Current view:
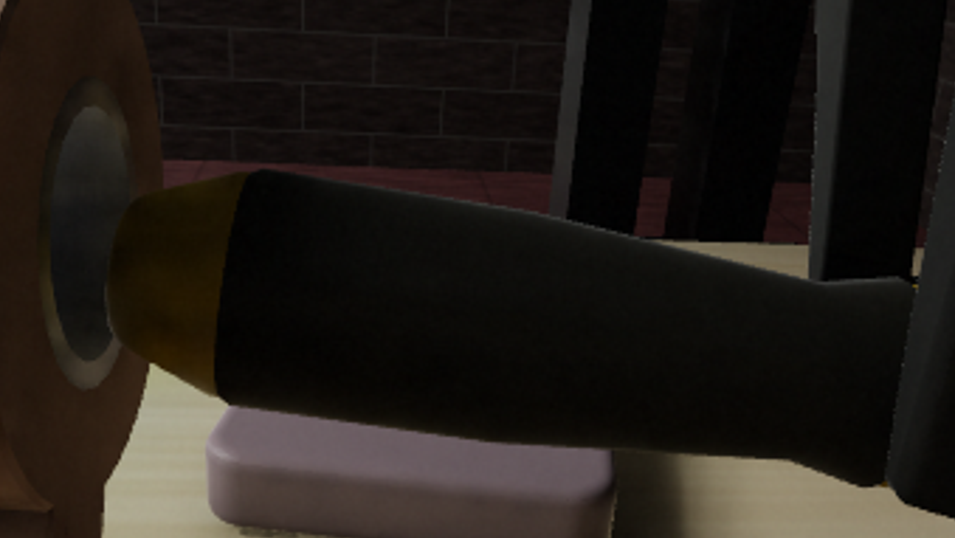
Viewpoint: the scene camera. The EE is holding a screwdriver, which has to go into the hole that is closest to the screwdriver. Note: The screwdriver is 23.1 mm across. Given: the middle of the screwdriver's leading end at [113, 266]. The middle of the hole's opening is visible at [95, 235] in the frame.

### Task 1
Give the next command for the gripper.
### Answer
Tilt the screwdriver's back end 6 deg up in the image and 3 deg towards the camera, pivoting on its leading end. Move the screwdriver 2.9 mm up in the image and 0.7 mm towards the camera. Then guide it straight in.

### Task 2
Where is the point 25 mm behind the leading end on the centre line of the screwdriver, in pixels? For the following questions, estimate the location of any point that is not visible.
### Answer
[370, 306]

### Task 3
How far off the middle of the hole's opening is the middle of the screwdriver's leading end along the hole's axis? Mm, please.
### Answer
1.5 mm

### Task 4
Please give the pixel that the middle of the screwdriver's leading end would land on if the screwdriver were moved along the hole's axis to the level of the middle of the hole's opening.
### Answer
[97, 265]

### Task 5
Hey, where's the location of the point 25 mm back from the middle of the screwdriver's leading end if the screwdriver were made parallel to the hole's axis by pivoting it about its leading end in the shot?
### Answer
[372, 280]

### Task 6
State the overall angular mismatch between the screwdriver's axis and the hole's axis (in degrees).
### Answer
7

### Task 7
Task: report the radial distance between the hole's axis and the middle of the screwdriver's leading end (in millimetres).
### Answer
3.0
